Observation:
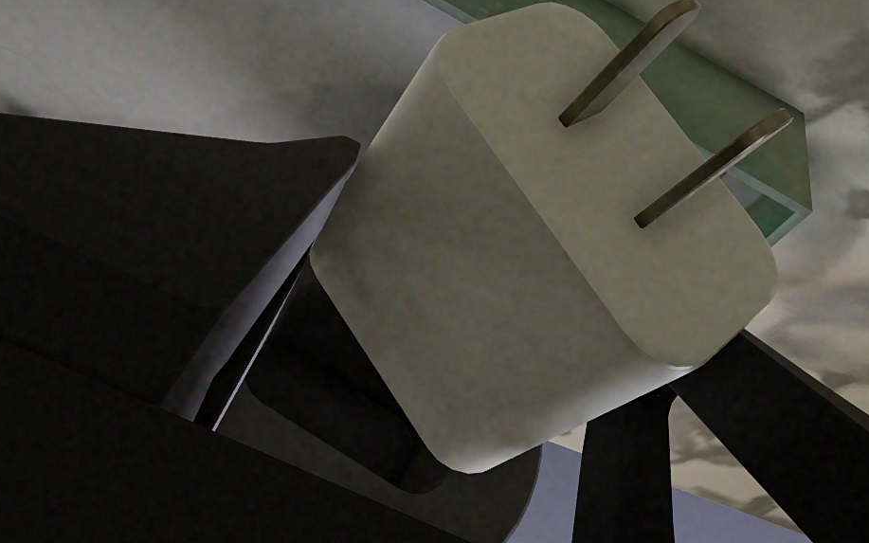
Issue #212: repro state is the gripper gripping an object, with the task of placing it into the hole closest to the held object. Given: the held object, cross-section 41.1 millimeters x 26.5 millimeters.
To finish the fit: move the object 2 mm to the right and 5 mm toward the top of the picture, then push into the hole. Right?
No. Tilt the object's rear end 2° toward the top of the picture, pivoting on its leading end. Turn it 27° anticlockwise, as seen from its rear end. Then make that move, and push it straight in.
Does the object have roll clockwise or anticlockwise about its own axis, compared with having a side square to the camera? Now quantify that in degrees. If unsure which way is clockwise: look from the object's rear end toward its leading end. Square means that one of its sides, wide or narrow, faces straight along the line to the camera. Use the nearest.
Clockwise, 9°
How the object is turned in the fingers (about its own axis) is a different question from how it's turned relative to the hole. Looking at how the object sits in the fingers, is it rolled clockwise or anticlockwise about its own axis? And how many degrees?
Clockwise, 35°
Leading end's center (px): (438, 321)
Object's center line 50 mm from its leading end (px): (666, 119)
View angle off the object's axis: 35°
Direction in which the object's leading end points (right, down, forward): [-0.42, 0.46, 0.79]
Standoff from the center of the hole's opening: 37 mm
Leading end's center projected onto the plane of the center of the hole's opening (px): (353, 406)
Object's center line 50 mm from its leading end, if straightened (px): (657, 99)
